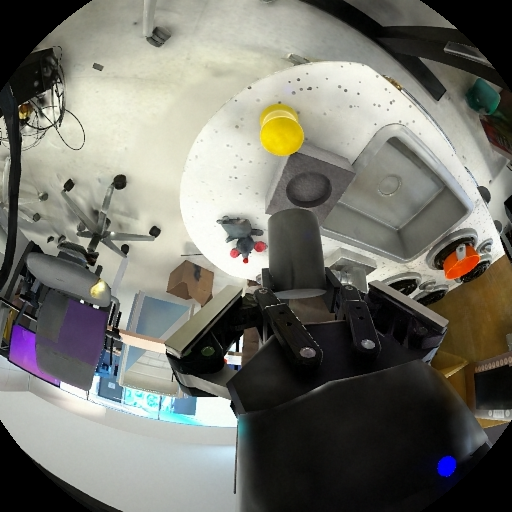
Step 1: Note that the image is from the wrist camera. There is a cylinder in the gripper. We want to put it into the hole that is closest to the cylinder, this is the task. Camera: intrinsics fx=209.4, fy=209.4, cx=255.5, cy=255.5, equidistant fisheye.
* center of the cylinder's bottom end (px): (292, 221)
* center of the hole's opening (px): (309, 190)
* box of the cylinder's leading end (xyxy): [267, 207, 318, 233]
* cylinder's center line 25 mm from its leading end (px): (295, 249)
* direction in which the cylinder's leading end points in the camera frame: [-0.01, -0.94, 0.35]
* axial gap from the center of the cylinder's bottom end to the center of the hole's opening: 39.8 mm
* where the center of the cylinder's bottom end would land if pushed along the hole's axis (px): (289, 192)
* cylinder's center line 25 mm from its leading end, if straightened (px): (294, 245)
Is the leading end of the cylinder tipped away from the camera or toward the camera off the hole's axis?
toward
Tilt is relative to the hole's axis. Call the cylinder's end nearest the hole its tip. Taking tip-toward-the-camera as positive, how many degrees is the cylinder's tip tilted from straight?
14 degrees
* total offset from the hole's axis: 19.4 mm
